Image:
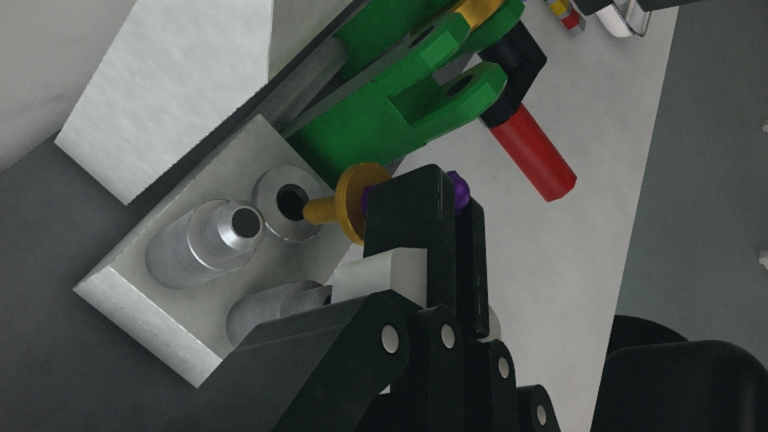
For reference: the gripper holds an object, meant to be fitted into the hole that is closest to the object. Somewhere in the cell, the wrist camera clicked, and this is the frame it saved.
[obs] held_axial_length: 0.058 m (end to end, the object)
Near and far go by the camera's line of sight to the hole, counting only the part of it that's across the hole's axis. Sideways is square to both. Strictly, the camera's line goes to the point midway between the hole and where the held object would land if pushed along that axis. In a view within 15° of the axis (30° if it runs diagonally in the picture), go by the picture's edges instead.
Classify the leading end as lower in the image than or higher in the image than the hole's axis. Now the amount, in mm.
5.0 mm lower
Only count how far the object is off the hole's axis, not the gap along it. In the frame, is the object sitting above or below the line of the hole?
Below
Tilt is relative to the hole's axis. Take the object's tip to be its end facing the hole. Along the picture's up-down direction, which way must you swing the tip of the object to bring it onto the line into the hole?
Downward
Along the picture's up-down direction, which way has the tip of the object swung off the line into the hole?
Upward
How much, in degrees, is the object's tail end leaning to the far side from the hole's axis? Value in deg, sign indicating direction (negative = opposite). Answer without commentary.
5.0
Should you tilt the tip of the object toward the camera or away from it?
away
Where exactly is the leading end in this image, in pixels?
[308, 212]
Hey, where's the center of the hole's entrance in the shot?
[293, 202]
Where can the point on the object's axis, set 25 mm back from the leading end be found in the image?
[366, 204]
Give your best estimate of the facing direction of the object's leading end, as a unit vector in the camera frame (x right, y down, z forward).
[-0.76, 0.09, 0.65]
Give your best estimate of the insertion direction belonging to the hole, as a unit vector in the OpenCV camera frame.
[-0.63, 0.24, 0.74]
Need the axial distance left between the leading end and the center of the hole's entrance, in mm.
7.4
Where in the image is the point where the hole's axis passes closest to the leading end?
[305, 196]
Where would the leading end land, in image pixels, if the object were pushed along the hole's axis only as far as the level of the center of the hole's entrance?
[296, 218]
